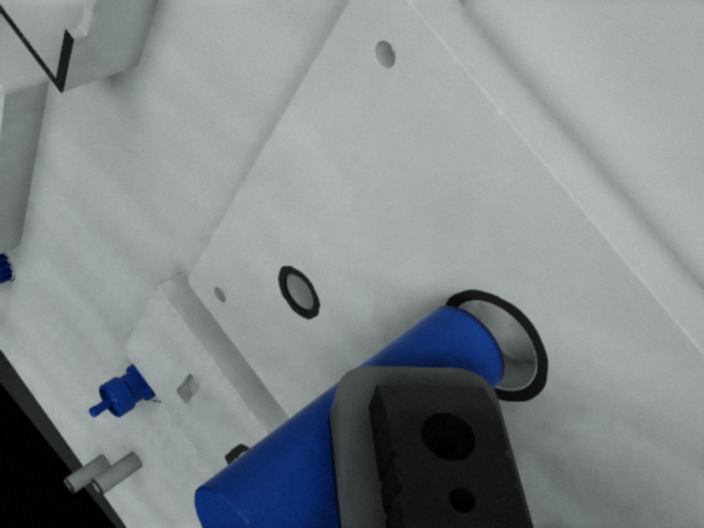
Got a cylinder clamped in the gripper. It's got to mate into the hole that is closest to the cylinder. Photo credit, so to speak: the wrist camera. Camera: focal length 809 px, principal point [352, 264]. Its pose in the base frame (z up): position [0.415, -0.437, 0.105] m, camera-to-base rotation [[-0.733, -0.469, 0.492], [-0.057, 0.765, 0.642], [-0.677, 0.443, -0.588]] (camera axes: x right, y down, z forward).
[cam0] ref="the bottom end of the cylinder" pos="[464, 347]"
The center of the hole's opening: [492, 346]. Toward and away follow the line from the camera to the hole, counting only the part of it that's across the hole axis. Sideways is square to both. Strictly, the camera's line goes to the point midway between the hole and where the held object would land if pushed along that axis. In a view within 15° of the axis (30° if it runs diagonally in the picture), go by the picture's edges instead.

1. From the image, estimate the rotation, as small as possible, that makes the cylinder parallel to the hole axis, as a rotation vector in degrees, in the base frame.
[0, 0, 0]
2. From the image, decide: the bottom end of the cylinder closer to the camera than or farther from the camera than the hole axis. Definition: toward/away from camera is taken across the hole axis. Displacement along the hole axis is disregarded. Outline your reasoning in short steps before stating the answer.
Leading end at [464, 347], hole at [492, 346]
Gap along the axis ≈ 6.2 mm
Pushed straight in, it lands at [486, 328]
Its miss has a component of 7.7 px closer to the camera
Scale that way ≈ 3.89 px/mm
Offset = 7.7 / 3.89 = 2.0 mm
Answer: closer
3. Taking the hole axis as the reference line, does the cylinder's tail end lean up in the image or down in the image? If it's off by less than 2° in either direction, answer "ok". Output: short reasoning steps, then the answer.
Leading end at [464, 347]
30 mm back along its center line: [336, 454]
If it were straight, that would be at [337, 455]
The difference has a component of 1.0 px up in the image
At about 7.22 px/mm, that's 1.0 / 7.22 = 0.1 mm
Its tail end leans asin(0.1 / 30) = 0° that way
Answer: ok
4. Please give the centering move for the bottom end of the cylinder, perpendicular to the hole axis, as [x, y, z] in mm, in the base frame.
[-1.7, 3.0, 0.0]
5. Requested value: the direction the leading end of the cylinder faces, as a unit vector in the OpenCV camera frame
[0.68, -0.44, 0.59]
